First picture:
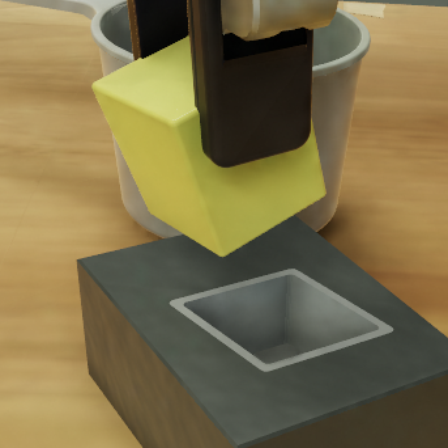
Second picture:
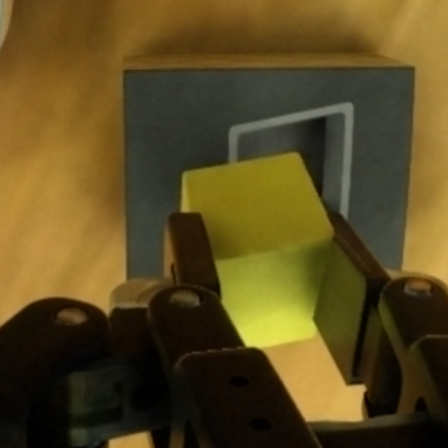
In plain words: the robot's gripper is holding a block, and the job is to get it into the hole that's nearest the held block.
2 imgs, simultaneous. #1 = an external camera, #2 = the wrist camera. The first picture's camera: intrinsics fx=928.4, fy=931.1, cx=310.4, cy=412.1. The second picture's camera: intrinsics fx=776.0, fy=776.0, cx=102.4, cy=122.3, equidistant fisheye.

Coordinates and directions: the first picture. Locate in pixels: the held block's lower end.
(236, 204)

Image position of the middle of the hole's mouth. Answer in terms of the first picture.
(280, 316)

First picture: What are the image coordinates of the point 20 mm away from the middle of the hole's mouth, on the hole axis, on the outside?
(284, 236)

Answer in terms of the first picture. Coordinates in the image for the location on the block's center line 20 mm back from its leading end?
(210, 128)

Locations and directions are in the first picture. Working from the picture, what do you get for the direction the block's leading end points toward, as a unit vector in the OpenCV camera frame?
[0.21, 0.62, 0.76]

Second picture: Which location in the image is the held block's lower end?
(237, 208)

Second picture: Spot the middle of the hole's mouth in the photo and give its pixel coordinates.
(290, 176)

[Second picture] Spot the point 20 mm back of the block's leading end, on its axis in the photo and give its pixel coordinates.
(249, 261)

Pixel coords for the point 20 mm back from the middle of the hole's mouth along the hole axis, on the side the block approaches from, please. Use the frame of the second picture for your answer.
(306, 197)

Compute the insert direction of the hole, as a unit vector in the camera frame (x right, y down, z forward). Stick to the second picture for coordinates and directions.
[0.03, -0.19, 0.98]

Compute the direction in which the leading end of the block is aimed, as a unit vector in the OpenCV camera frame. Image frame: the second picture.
[0.00, -0.51, 0.86]

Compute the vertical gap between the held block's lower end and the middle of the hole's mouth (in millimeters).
20

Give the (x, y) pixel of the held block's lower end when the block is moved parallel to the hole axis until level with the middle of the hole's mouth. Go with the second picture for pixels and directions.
(226, 185)

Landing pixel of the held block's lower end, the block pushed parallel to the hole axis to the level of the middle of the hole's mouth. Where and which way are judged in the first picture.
(235, 282)

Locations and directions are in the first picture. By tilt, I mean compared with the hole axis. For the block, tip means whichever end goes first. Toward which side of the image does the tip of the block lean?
Right

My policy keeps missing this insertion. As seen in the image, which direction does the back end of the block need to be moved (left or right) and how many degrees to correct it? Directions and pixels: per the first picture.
Right, 16 degrees

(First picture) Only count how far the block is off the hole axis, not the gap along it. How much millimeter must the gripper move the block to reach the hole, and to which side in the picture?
11 mm to the right

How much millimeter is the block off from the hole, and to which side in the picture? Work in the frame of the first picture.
11 mm to the left

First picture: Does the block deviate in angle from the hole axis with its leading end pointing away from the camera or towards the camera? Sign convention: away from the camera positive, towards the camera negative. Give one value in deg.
11

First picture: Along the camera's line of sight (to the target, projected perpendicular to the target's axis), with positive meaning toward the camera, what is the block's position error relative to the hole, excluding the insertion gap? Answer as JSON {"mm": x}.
{"mm": -14}
